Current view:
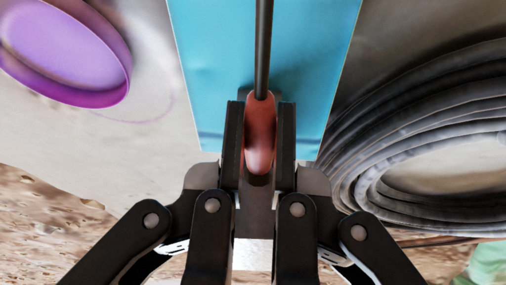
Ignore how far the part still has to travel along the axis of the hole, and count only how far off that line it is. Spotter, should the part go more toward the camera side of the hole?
Yes
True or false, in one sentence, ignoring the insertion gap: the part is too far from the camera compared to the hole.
True, it is too far from the camera.
